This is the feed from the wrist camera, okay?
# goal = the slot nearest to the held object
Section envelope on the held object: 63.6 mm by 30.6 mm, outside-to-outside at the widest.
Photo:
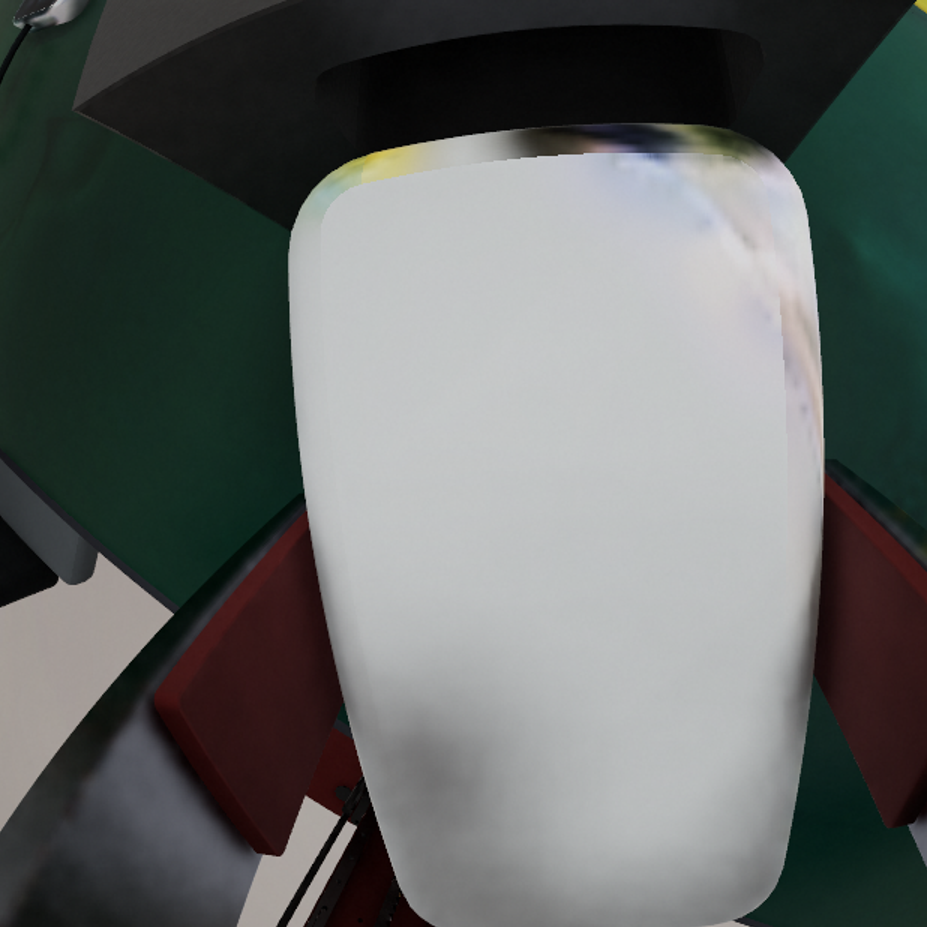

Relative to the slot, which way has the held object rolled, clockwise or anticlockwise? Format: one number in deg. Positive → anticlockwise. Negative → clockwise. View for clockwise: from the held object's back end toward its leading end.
-1
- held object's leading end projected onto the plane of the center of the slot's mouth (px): [537, 72]

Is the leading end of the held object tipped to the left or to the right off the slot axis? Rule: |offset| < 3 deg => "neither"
neither

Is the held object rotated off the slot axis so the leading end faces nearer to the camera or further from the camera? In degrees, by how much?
nearer, 1 deg

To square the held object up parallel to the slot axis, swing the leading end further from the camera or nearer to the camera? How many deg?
further, 1 deg

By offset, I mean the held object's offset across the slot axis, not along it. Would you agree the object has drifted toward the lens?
Yes

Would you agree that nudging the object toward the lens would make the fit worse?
Yes

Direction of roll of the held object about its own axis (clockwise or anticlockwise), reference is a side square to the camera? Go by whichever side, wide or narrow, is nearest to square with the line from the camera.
anticlockwise
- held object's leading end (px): [542, 161]
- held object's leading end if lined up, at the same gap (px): [543, 177]
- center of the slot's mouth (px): [538, 90]
